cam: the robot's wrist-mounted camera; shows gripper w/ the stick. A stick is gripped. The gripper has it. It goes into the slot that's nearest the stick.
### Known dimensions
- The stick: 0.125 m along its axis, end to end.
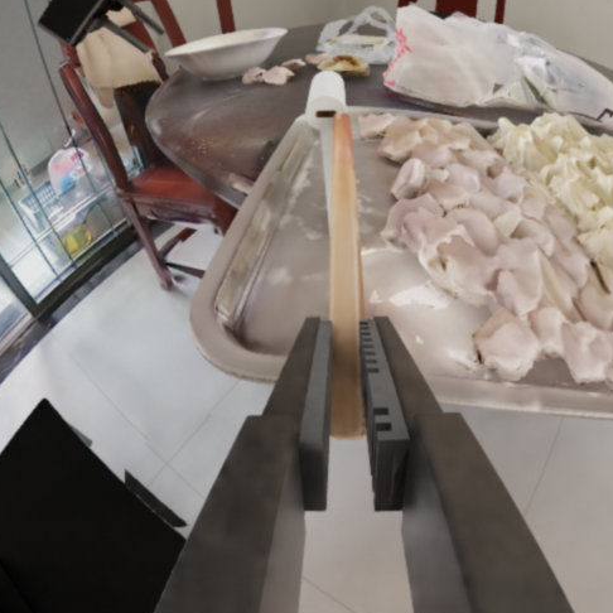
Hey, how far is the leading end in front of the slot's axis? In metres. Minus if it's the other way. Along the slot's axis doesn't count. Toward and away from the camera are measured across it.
0.0003

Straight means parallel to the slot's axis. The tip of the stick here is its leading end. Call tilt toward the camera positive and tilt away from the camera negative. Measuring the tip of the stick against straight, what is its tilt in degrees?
+11.5°

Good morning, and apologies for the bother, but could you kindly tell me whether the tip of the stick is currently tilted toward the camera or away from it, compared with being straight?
Toward

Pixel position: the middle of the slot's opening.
(325, 114)

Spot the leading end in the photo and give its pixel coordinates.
(341, 114)

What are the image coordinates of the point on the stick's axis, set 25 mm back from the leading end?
(342, 149)

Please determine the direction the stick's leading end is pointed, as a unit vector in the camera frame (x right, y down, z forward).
[0.00, -0.93, 0.38]

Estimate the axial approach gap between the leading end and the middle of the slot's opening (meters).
0.0018

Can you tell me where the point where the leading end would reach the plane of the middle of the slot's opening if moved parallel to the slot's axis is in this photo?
(341, 113)

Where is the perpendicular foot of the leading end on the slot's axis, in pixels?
(325, 115)
